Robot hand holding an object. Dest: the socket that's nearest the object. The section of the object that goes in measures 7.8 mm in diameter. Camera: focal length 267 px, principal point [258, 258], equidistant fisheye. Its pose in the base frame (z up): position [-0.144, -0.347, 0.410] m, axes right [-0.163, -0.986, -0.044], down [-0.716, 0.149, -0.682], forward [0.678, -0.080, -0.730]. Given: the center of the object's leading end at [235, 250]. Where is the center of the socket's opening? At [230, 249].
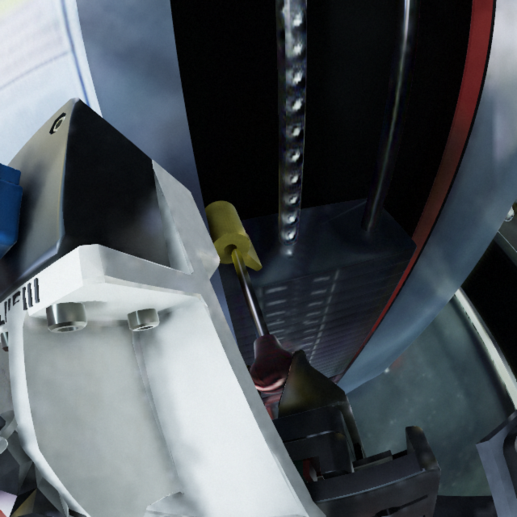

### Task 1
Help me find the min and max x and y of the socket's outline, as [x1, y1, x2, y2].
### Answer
[223, 244, 237, 254]
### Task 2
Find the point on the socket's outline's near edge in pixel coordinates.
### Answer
[228, 244]
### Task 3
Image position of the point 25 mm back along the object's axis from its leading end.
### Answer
[241, 270]
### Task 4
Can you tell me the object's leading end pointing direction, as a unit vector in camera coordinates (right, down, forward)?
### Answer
[-0.26, -0.62, 0.74]
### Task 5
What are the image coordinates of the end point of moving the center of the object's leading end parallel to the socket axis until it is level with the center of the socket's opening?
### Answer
[234, 248]
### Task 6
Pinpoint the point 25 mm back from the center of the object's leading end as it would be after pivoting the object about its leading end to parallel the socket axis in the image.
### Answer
[243, 272]
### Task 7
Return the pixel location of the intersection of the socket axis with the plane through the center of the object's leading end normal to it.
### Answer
[231, 251]
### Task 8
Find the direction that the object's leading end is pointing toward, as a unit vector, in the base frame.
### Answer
[0.99, 0.10, -0.11]
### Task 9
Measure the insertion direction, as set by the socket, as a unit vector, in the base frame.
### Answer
[0.99, 0.14, 0.00]
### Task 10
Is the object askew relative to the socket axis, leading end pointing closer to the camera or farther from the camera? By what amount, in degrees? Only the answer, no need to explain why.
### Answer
7° farther
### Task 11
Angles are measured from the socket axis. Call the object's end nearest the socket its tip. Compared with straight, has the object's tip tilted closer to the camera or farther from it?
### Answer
Farther from the camera.
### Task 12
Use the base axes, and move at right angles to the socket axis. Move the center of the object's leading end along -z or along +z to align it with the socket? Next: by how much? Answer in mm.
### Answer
0 mm
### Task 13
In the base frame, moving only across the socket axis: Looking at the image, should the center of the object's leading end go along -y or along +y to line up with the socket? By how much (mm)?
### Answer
3 mm +y
